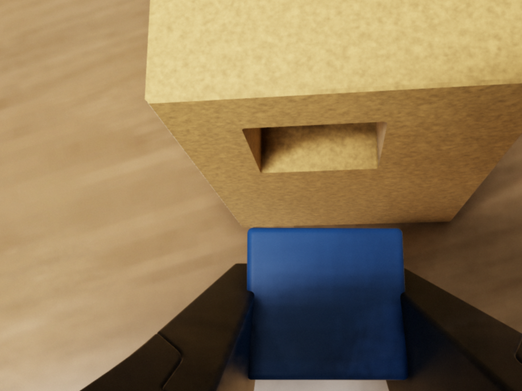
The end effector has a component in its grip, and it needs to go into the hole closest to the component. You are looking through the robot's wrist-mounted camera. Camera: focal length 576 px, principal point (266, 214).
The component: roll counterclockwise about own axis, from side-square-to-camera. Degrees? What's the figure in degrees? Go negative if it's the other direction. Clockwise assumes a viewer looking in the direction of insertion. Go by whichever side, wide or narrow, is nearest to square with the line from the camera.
-6
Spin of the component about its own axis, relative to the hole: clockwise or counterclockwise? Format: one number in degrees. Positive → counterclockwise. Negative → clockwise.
-8
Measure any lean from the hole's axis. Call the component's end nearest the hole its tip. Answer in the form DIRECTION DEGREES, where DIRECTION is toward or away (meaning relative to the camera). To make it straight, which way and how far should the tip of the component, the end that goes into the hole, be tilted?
away 2
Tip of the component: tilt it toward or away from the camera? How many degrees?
Away, 2°
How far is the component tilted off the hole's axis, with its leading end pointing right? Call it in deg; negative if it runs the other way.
0
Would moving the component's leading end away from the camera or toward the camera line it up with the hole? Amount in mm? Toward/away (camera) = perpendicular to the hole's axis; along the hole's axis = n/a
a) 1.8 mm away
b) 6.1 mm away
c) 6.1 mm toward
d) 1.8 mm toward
b
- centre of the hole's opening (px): (316, 150)
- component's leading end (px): (317, 239)
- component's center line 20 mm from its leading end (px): (319, 350)
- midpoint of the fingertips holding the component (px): (307, 290)
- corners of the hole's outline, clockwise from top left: (241, 128), (387, 121), (378, 168), (260, 173)
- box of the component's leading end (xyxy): [247, 226, 403, 249]
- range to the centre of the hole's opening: 11.9 cm
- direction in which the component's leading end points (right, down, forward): [0.00, -0.98, 0.20]
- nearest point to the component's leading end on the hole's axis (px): (318, 245)
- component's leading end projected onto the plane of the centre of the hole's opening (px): (315, 139)
